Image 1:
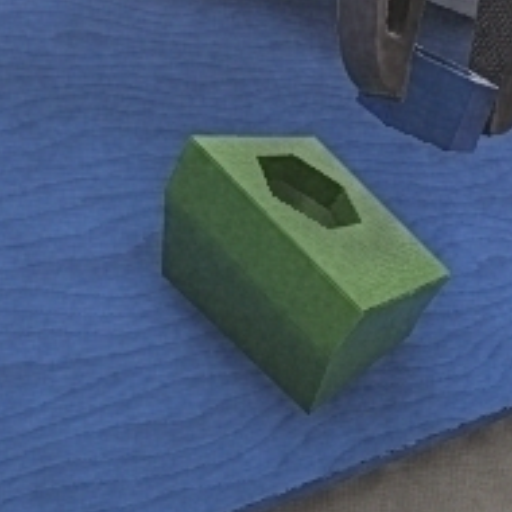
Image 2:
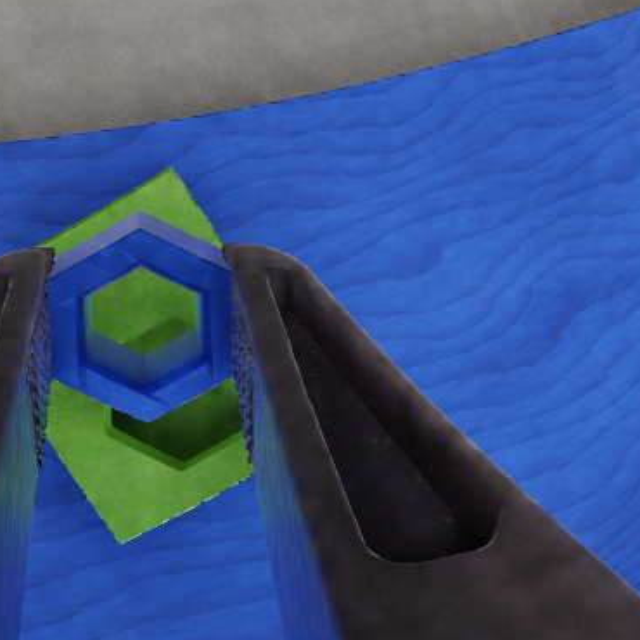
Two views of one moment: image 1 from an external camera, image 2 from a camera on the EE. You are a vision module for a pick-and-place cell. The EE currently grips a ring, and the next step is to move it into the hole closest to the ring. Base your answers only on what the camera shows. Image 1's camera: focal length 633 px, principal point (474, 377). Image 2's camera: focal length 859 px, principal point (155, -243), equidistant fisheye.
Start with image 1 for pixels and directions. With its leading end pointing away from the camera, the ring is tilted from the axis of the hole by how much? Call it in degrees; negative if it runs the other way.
-8
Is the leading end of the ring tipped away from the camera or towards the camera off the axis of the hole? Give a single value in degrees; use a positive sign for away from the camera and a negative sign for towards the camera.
-8
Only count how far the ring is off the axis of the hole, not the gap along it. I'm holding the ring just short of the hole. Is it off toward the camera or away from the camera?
It's off toward the camera.
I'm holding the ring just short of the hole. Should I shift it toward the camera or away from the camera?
I should shift it away from the camera.
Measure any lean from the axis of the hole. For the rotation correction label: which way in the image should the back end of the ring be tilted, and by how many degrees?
Right, 13°
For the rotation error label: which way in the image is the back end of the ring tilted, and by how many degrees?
Left, 13°
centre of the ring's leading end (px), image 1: (415, 127)
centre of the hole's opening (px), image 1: (310, 190)
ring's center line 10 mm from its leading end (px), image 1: (436, 72)
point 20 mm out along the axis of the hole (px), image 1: (357, 112)
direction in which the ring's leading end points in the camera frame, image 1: [-0.40, 0.80, 0.45]
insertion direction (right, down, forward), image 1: [-0.60, 0.62, 0.50]
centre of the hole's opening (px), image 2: (177, 394)
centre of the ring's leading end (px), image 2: (143, 300)
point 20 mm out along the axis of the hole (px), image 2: (165, 416)
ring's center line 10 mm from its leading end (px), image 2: (143, 324)
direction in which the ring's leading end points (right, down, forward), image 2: [-0.02, 0.35, 0.94]
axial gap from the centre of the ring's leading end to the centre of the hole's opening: 28.5 mm
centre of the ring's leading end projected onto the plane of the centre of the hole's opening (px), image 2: (164, 293)
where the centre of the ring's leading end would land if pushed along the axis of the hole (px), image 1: (339, 242)
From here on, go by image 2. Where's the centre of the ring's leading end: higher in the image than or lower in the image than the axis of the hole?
higher
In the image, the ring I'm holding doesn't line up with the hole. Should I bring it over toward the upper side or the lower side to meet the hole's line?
lower
